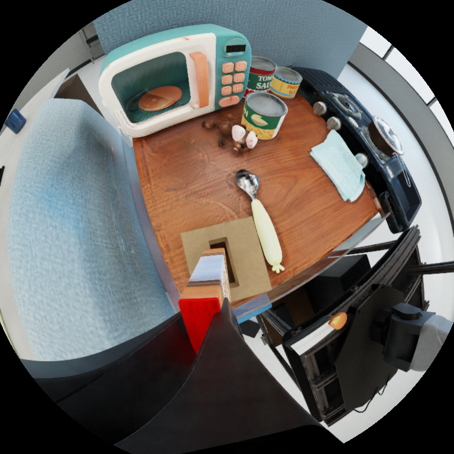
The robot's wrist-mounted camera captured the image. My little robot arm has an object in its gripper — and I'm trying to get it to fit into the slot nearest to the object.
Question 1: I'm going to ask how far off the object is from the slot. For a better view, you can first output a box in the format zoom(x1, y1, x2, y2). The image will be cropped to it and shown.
zoom(130, 230, 290, 390)
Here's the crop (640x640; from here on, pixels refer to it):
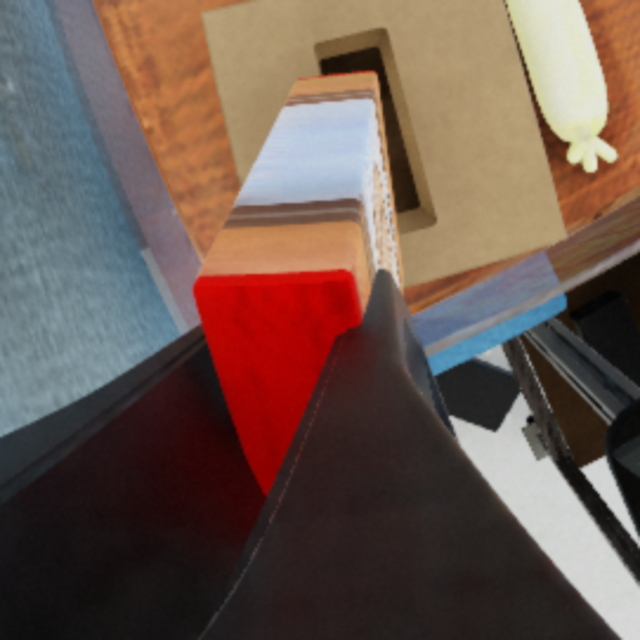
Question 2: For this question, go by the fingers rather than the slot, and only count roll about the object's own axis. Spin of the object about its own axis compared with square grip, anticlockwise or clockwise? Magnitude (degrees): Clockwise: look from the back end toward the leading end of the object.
clockwise, 9 degrees
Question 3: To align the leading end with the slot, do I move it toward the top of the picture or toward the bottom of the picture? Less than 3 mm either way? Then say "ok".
up
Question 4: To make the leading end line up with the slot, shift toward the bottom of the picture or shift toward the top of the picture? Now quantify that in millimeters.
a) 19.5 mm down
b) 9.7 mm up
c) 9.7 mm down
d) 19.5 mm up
b
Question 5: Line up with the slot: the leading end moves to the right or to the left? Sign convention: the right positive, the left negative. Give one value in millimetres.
5.6
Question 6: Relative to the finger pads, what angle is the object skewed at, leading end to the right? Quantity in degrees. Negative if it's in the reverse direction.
0
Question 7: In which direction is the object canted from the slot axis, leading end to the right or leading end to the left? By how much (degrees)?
right, 4 degrees
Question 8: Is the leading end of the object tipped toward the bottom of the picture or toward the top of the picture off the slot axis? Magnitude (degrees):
up, 21 degrees
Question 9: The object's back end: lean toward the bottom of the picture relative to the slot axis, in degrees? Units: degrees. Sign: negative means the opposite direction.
21
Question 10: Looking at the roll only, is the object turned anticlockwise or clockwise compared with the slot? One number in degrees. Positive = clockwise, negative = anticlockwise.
7
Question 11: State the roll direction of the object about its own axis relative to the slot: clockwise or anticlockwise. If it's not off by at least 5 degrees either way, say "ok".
clockwise
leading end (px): (351, 181)
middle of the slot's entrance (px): (374, 135)
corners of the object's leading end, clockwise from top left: (295, 77), (377, 68), (403, 272), (330, 278)
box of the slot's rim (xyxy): [312, 25, 438, 244]
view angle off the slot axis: 2 degrees
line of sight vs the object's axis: 25 degrees
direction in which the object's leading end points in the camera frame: [0.02, -0.15, 0.99]
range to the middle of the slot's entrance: 16.2 cm
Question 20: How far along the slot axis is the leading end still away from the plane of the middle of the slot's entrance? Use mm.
Can't tell exactly when looking along the axis: probably 6 to 24 mm. A look from the side would settle it.
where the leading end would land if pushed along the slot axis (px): (351, 175)
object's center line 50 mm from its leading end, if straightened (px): (355, 208)
